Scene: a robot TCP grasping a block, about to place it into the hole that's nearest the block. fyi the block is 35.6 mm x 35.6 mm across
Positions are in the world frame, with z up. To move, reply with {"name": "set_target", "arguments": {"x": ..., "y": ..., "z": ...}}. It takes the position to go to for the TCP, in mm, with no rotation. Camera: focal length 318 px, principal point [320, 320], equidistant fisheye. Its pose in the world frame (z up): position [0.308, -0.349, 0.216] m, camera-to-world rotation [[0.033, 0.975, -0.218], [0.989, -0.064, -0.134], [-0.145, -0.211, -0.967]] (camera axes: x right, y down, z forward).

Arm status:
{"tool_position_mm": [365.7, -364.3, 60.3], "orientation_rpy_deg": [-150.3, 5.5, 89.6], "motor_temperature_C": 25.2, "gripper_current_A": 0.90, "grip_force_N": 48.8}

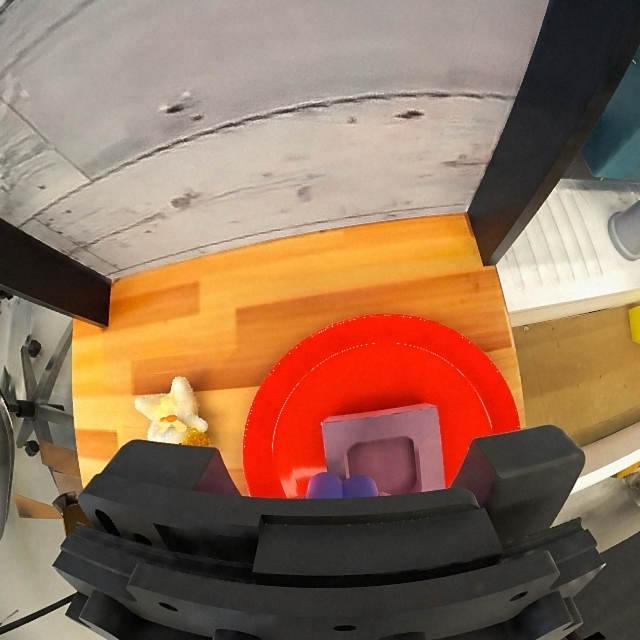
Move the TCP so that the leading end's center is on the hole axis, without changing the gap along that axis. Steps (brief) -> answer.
Now at [365.7, -364.3, 60.3]
Move by [-12.8, 23.4, 0.0]
x: 365.7 - 12.8 = 352.9
y: -364.3 + 23.4 = -340.9
z: 60.3 + 0.0 = 60.3
So: {"name": "set_target", "arguments": {"x": 352.9, "y": -340.9, "z": 60.3}}
